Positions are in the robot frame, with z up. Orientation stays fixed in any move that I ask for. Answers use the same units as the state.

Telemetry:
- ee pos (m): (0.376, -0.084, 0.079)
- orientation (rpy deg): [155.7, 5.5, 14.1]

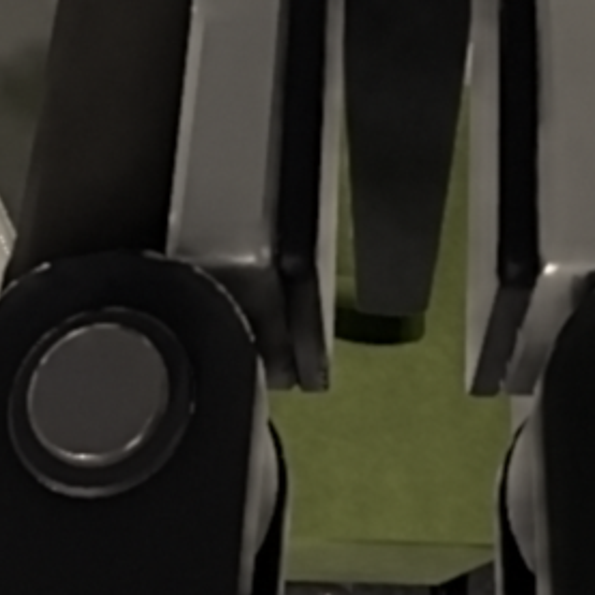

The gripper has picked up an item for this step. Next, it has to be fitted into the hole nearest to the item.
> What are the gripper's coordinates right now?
(0.376, -0.084, 0.079)
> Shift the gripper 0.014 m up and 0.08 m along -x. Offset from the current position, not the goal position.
(-0.080, 0.000, 0.014)
